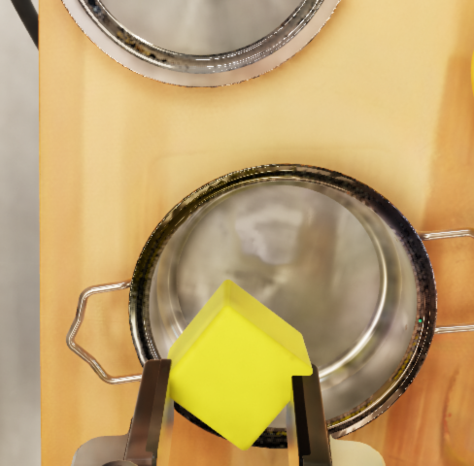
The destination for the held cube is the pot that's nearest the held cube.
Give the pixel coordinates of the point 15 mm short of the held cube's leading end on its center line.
(235, 361)
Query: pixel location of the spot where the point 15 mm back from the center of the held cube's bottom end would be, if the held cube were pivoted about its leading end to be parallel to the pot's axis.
(235, 366)
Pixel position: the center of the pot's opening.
(282, 316)
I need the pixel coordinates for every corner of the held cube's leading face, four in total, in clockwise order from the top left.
(227, 276), (304, 334), (243, 406), (167, 349)
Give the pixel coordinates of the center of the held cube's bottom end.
(235, 342)
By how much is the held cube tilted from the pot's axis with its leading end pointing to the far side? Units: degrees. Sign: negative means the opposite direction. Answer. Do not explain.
6
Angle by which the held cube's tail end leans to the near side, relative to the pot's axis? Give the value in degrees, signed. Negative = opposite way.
6
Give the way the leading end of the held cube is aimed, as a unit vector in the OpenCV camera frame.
[0.02, -0.18, 0.98]
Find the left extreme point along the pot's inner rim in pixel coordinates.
(135, 327)
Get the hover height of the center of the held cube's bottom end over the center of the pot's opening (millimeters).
19 mm
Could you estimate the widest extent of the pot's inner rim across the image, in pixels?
297 px
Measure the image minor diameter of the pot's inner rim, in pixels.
273 px
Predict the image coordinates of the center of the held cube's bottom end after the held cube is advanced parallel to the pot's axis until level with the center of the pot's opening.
(235, 316)
